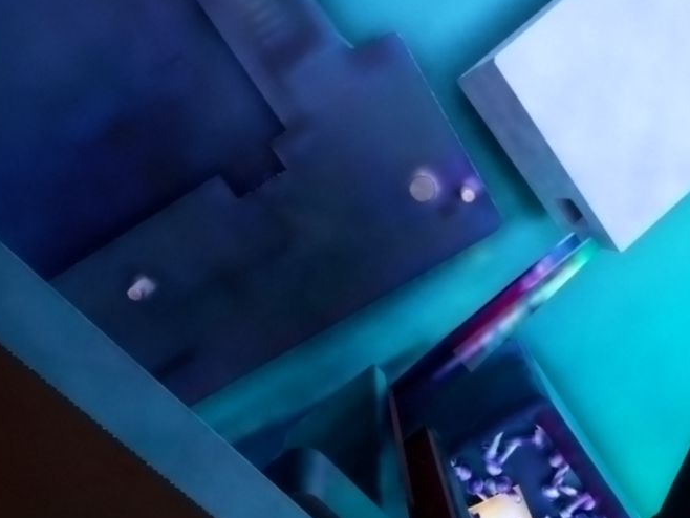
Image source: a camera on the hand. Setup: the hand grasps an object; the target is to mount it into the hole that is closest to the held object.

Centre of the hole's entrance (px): [571, 212]
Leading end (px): [585, 240]
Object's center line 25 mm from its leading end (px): [500, 318]
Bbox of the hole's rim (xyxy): [552, 197, 591, 228]
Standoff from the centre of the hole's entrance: 1.1 mm
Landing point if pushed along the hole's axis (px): [589, 236]
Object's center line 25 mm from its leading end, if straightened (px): [499, 317]
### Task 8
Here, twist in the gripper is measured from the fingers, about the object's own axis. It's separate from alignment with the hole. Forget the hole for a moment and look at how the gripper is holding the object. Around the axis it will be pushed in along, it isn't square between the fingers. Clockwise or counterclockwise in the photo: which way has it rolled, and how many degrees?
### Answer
clockwise, 6 degrees
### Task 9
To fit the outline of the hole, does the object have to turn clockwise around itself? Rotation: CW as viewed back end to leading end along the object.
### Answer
No
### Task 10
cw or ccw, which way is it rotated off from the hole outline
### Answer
cw
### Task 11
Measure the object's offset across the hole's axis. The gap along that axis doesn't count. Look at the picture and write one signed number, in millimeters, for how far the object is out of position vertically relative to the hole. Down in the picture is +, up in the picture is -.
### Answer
+6.4 mm
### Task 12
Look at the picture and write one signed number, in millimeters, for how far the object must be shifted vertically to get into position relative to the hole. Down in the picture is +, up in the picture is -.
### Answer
-6.4 mm
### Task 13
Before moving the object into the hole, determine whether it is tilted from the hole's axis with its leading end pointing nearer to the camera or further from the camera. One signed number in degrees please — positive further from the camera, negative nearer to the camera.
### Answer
1
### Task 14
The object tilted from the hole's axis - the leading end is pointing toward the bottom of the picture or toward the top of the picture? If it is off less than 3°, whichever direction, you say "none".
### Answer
none
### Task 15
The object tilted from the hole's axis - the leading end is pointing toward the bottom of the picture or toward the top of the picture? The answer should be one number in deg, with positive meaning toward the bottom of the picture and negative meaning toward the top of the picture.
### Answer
-1
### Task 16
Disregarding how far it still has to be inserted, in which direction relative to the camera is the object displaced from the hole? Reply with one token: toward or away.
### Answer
away
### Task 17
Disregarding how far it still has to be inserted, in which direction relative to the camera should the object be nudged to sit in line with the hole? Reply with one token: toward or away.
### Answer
toward
